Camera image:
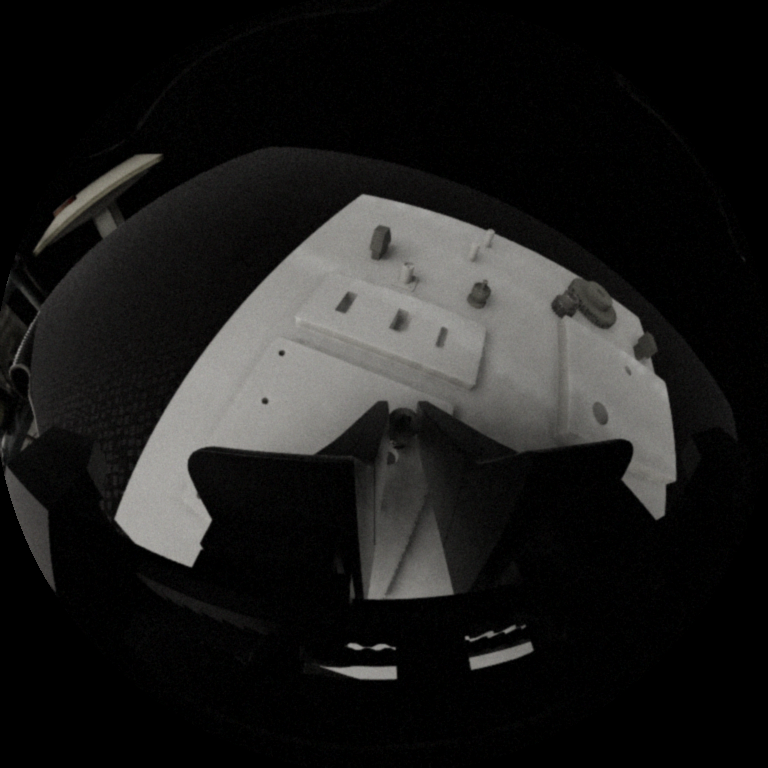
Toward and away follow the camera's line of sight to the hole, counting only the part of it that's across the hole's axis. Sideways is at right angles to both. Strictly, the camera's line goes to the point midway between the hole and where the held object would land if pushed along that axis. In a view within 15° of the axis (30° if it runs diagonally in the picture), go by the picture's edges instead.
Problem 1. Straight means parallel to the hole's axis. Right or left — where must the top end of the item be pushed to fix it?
It must be pushed to the right.
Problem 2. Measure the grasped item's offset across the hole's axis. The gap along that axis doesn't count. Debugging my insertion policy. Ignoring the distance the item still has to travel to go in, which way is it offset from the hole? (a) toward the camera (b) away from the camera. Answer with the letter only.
b
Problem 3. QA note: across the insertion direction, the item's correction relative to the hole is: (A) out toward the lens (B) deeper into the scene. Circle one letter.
A
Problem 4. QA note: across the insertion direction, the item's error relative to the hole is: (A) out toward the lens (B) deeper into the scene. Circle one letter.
B
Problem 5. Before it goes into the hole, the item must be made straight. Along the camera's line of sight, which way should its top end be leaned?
Away from the camera
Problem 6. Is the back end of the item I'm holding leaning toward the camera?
Yes.
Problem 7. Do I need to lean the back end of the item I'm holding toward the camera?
No.
